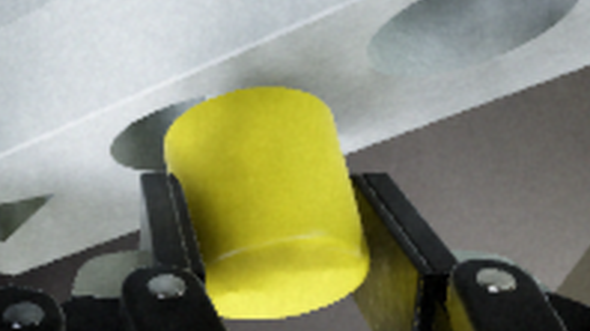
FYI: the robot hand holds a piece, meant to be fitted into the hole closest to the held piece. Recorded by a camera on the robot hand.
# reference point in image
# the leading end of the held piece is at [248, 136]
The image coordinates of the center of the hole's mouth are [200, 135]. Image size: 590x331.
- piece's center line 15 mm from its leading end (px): [262, 208]
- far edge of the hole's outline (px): [210, 164]
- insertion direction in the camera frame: [-0.17, -0.88, 0.44]
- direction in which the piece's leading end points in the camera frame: [-0.07, -0.80, 0.60]
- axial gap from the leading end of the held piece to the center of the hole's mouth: 4.0 mm
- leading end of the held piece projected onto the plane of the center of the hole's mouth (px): [242, 116]
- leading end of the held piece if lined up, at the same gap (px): [205, 154]
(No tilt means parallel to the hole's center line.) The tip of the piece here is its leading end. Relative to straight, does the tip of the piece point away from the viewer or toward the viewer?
away
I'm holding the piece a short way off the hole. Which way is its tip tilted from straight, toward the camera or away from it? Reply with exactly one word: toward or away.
away
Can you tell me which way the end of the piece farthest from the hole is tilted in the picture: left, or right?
Left
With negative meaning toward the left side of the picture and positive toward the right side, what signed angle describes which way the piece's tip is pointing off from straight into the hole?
+3°
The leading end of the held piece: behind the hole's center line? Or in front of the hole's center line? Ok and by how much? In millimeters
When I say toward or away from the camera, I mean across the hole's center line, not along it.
3.8 mm in front
